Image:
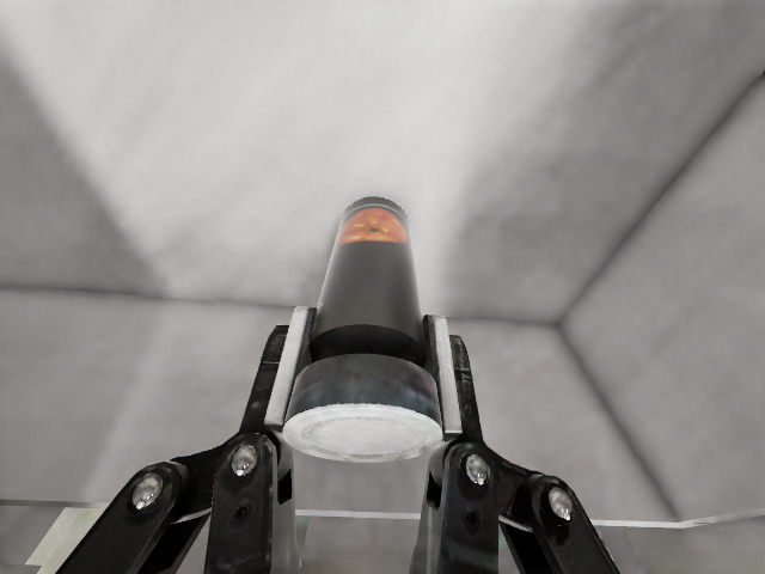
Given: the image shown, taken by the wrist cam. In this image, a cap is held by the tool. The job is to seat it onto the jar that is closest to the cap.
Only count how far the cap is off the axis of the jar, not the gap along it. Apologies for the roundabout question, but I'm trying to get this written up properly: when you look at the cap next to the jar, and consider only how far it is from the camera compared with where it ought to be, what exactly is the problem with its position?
It's too close to the camera

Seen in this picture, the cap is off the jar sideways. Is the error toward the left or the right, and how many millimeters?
Toward the right, 0.6 mm

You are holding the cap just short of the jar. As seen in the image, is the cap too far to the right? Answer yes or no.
Yes
